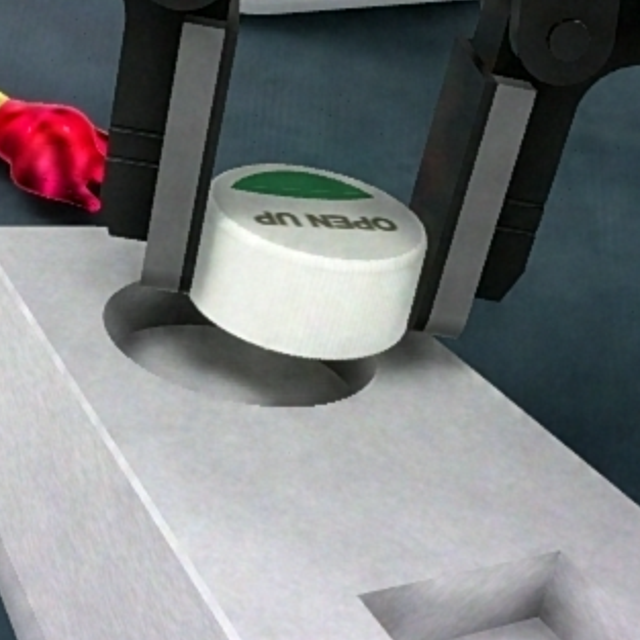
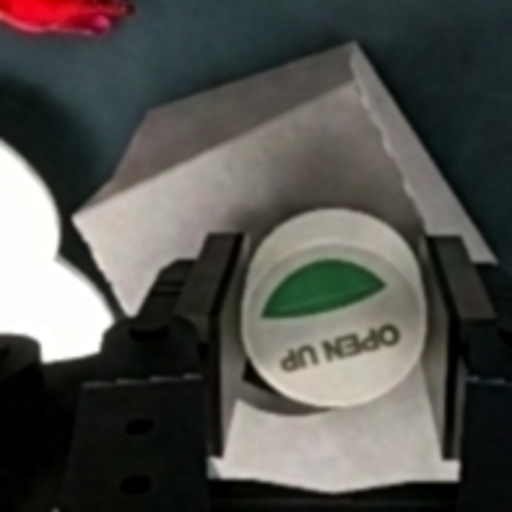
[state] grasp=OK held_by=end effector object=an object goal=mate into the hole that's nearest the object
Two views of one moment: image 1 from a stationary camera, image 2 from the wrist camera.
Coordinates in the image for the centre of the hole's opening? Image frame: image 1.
(242, 333)

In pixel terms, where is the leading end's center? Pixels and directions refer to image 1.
(296, 297)

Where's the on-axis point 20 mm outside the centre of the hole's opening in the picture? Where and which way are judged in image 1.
(273, 194)

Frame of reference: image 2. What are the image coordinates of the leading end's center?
(334, 291)

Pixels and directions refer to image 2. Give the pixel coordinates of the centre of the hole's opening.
(294, 324)

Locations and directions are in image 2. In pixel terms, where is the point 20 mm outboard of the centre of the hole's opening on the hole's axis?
(290, 371)

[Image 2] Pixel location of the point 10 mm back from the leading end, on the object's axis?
(334, 315)

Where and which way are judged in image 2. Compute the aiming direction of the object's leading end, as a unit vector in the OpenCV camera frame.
[0.00, -0.26, 0.96]

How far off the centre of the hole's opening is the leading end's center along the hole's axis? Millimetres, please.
3 mm

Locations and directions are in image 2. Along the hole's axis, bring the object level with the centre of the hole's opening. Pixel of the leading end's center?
(333, 285)

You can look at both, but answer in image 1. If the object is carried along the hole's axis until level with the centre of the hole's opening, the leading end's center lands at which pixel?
(292, 317)

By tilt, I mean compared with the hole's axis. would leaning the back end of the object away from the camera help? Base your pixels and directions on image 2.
no

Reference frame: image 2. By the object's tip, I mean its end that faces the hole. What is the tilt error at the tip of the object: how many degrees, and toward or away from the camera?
4° toward the camera

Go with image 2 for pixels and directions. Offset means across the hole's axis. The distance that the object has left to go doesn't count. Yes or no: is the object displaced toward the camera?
Yes

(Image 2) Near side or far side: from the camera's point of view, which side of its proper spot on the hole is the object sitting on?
Near side

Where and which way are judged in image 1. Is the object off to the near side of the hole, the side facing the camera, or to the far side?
far

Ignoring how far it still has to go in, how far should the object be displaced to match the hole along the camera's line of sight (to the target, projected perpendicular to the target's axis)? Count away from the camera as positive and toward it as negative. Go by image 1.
-8 mm

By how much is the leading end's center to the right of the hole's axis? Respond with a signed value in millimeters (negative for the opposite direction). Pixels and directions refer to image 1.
6
